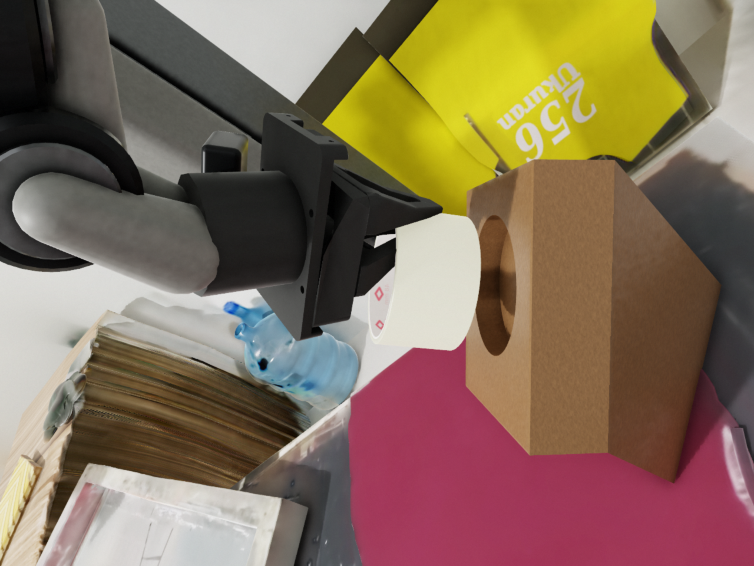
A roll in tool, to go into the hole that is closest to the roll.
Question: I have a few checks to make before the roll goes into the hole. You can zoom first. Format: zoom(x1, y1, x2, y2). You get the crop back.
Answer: zoom(340, 170, 570, 400)
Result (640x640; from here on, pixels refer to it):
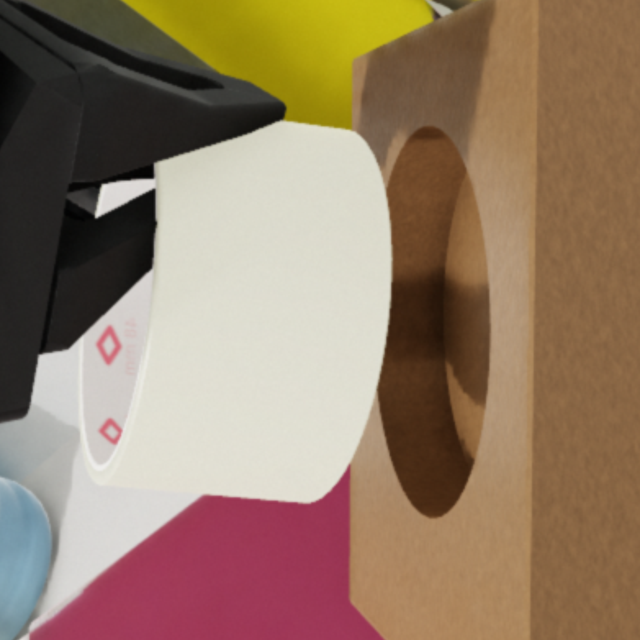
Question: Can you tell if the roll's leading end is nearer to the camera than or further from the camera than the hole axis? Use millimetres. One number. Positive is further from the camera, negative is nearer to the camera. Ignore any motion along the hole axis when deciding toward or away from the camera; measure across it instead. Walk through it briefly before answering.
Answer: Leading end at (319, 315), hole at (423, 321)
Gap along the axis ≈ 24.6 mm
Pushed straight in, it lands at (424, 314)
Its miss has a component of 1.6 px nearer to the camera
Scale that way ≈ 1.3 px/mm
Offset = 1.6 / 1.3 = 1.2 mm
Answer: -1.2
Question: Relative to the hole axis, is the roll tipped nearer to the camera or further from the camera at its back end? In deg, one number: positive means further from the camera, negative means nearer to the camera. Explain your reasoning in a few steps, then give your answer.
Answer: If it were straight, the roll would be seen about 77° from end-on
It's seen about 71° from end-on
Its back end leans 77 - 71 = 6° nearer to the camera, so its leading end points further from the camera
Answer: -6
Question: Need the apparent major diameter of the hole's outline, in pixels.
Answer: 390 px
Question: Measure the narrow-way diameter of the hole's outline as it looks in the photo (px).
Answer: 118 px
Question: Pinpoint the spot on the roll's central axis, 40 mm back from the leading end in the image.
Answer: (149, 296)
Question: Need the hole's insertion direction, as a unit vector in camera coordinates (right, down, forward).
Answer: [1.00, -0.01, 0.07]
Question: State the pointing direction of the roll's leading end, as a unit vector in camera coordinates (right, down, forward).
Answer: [0.98, 0.11, 0.18]
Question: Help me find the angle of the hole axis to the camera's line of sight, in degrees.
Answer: 73°
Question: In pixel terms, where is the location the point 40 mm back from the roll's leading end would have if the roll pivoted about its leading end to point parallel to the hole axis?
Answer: (145, 317)
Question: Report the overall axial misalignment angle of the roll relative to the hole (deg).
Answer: 9°
